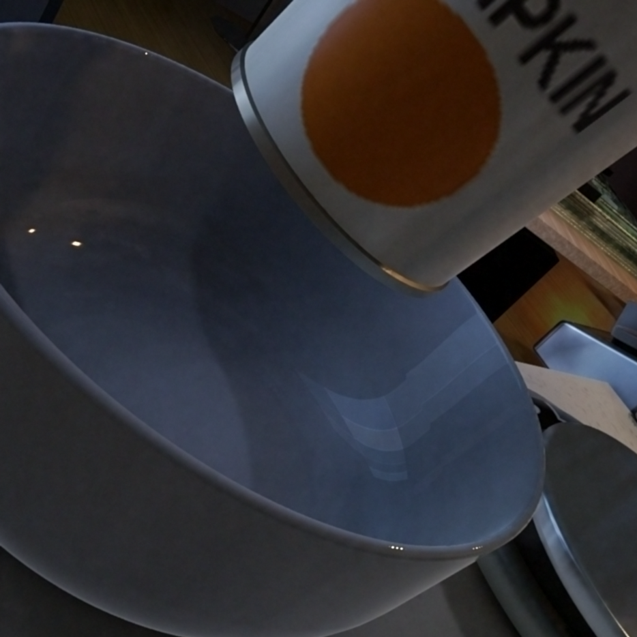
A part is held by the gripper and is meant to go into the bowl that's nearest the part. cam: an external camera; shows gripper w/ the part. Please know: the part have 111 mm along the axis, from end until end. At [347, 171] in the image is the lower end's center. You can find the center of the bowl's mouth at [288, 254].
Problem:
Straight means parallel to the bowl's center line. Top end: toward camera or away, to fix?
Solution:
away

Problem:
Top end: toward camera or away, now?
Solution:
toward

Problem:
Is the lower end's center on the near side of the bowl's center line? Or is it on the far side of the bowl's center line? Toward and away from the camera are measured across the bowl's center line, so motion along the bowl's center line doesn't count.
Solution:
Far side

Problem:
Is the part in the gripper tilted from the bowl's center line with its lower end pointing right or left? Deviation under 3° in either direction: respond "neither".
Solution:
Left

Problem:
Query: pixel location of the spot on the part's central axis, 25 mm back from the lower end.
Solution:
[423, 105]

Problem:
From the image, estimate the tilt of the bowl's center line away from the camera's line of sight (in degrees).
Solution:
66

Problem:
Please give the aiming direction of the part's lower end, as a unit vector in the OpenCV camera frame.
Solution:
[-0.73, 0.52, 0.45]

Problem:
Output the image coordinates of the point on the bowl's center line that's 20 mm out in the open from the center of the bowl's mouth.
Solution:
[334, 196]

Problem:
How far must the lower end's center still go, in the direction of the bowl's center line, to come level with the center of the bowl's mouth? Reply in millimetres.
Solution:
24.6 mm

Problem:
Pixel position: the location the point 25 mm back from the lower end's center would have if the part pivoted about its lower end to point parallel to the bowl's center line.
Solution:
[411, 91]

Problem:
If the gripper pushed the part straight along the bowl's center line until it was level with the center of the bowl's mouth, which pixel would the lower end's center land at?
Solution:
[291, 242]

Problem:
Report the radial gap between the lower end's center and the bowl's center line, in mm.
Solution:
7.4
